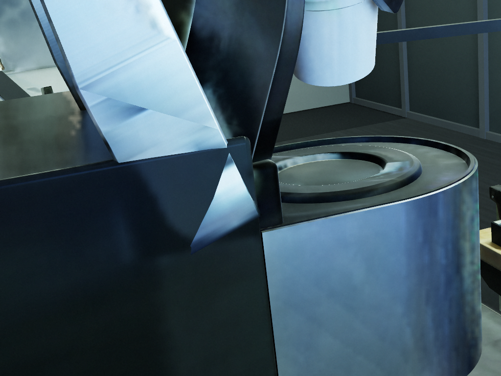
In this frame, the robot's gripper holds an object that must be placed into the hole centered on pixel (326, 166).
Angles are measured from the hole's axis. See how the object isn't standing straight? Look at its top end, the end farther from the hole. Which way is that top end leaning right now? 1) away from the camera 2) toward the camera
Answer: 2

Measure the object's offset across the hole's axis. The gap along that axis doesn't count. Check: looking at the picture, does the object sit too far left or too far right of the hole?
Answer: Too far right

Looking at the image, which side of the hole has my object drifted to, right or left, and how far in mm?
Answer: Right, 6.7 mm

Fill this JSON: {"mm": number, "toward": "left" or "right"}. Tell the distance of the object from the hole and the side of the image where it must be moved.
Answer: {"mm": 6.7, "toward": "left"}

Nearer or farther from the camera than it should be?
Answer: farther

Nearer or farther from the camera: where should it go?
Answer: nearer

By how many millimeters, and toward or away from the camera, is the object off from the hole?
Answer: 7.3 mm away from the camera.
